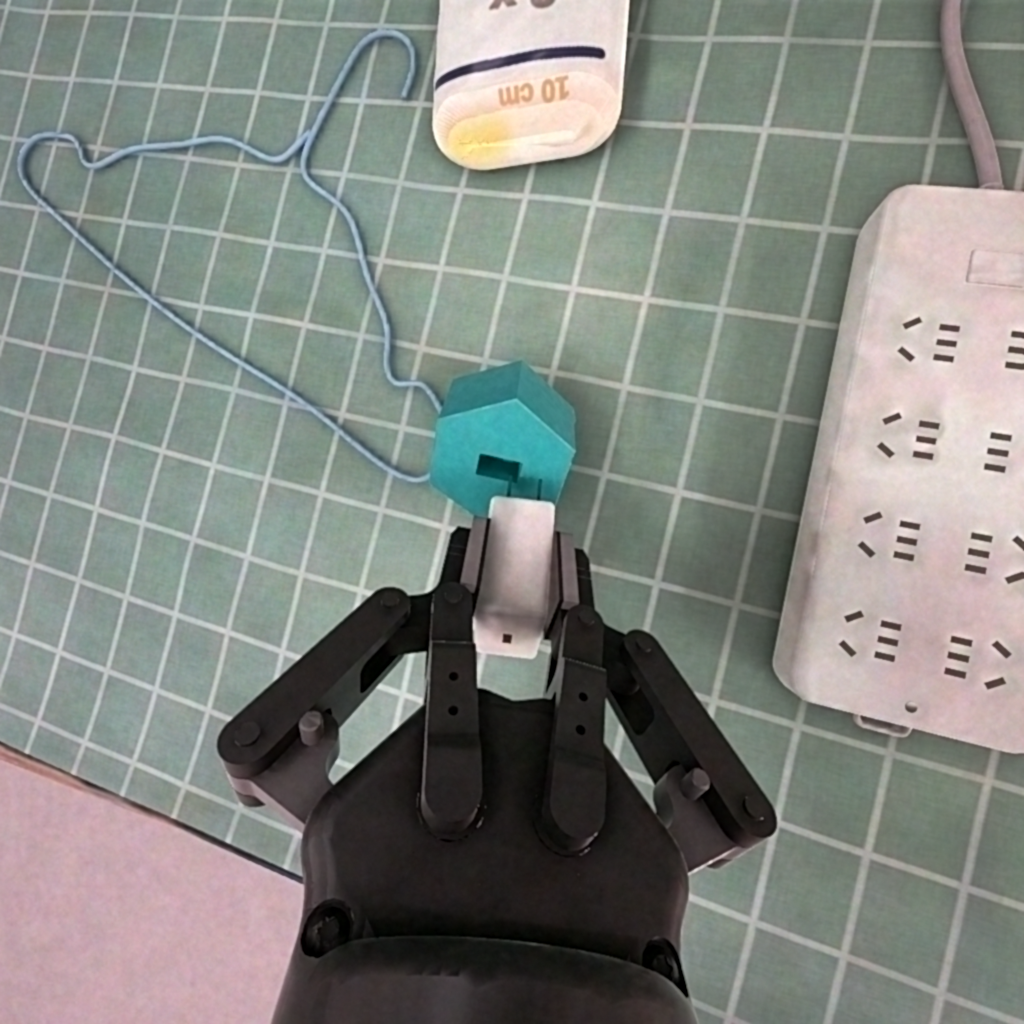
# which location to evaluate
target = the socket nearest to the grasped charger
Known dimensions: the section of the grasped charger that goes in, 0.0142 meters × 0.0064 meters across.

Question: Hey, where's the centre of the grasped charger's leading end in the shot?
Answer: (525,481)
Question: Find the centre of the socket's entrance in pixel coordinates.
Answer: (499,468)
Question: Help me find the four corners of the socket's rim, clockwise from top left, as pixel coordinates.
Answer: (479,453), (523,463), (517,483), (475,474)
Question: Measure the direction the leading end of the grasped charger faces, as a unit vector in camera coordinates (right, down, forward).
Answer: [0.10, -0.81, 0.58]
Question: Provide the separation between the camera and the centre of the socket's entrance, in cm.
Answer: 20.7 cm
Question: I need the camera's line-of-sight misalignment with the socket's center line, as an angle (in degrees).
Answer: 35 deg
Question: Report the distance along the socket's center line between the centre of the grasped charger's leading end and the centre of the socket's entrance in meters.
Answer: 0.0021 m
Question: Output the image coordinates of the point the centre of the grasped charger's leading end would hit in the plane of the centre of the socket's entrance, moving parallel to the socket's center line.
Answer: (525,478)
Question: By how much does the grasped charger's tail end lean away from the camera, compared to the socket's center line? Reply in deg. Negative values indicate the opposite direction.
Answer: 14
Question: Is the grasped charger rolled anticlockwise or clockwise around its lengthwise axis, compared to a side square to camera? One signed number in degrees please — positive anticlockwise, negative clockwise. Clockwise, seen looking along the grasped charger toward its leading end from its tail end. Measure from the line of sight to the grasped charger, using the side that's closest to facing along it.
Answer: 0
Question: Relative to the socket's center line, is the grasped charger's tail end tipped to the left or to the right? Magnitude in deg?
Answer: left, 1 deg
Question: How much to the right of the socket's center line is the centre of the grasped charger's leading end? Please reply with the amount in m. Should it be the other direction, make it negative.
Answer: 0.0119
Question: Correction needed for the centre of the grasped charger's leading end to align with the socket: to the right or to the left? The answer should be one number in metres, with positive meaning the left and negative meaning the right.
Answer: 0.0119
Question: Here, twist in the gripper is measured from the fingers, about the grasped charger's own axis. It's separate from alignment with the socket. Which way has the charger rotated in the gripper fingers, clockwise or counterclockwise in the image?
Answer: Counterclockwise
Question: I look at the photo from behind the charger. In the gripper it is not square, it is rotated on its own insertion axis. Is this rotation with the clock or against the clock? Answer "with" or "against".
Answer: against
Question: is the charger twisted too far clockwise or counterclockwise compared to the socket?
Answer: counterclockwise
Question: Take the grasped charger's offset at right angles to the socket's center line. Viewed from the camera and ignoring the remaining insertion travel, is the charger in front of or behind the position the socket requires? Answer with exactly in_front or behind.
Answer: behind
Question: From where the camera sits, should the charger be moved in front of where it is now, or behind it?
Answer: in front
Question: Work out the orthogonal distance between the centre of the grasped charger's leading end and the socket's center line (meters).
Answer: 0.0124 m
